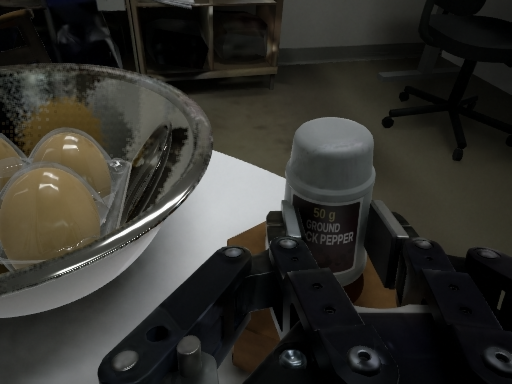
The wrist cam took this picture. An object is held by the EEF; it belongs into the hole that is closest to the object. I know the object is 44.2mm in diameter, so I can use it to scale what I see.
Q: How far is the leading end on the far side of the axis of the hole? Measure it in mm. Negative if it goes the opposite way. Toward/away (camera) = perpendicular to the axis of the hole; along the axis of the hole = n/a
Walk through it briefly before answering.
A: Leading end at (321, 255), hole at (317, 271)
Gap along the axis ≈ 4.9 mm
Pushed straight in, it lands at (319, 261)
Its miss has a component of 10.5 px away from the camera
Scale that way ≈ 1.5 px/mm
Offset = 10.5 / 1.5 = 7.0 mm
So: 7.0
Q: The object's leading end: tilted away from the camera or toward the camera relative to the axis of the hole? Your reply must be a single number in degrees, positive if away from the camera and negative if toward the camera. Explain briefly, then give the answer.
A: If it were straight, the object would be seen about 43° from end-on
It's seen about 45° from end-on
Its top leans 45 - 43 = 2° away from the camera, so its leading end points toward the camera
So: -2
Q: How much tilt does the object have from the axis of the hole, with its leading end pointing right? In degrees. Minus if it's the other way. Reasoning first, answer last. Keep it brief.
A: Leading end at (321, 255)
50 mm back along its center line: (329, 172)
If it were straight, that would be at (342, 176)
The difference has a component of 13.1 px left
At about 2.4 px/mm, that's 13.1 / 2.4 = 5.5 mm
Its top leans asin(5.5 / 50) = 6° that way, so its leading end points right
So: 6
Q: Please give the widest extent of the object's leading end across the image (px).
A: 89
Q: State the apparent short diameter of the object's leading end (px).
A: 63
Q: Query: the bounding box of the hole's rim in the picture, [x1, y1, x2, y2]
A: [272, 238, 363, 311]
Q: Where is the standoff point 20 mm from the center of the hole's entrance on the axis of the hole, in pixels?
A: (325, 244)
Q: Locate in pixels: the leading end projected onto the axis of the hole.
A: (319, 265)
